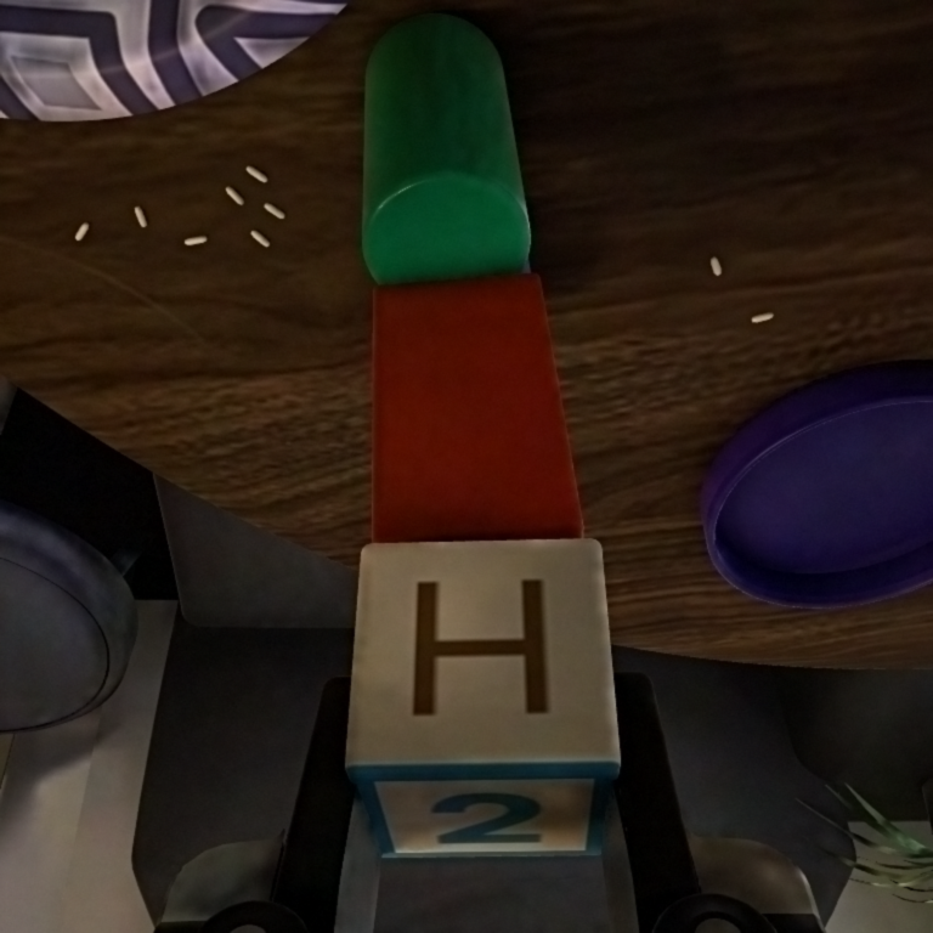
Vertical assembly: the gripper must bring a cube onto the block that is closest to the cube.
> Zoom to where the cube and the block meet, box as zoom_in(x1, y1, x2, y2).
zoom_in(240, 400, 770, 930)
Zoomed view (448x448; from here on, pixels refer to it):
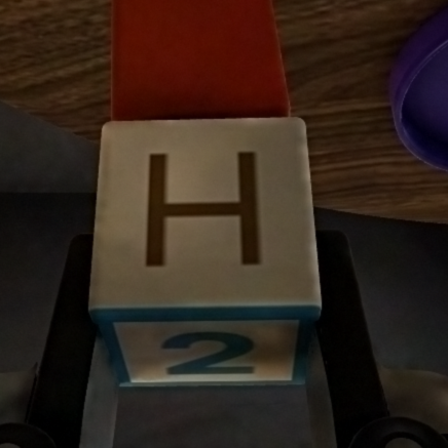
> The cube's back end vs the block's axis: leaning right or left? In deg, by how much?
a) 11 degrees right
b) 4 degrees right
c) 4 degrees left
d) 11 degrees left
c
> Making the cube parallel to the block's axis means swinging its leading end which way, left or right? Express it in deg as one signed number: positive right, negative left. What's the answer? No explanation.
-4
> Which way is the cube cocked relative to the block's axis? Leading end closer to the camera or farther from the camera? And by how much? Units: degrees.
Closer, 5 degrees
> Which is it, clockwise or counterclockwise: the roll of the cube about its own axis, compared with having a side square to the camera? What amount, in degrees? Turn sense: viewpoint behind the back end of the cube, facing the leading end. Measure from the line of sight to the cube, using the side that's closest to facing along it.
Counterclockwise, 2 degrees
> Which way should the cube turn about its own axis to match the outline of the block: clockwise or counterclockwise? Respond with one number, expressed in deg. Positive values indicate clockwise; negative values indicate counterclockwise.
0
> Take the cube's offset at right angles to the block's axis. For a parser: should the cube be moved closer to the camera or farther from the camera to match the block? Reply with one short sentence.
It should be moved farther from the camera.
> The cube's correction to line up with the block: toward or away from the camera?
Away
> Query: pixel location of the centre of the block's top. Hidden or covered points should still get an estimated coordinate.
x=204, y=168
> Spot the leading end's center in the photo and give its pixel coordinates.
x=206, y=167
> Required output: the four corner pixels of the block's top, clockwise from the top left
x=109, y=121, x=292, y=107, x=287, y=209, x=128, y=222
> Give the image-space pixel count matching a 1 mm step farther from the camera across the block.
3.4
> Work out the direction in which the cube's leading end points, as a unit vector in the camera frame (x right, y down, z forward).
[0.00, -0.79, 0.61]
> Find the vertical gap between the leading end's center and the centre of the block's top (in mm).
6 mm
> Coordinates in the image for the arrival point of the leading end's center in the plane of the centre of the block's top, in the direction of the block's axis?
x=203, y=137
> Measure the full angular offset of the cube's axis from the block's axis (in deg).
7 degrees
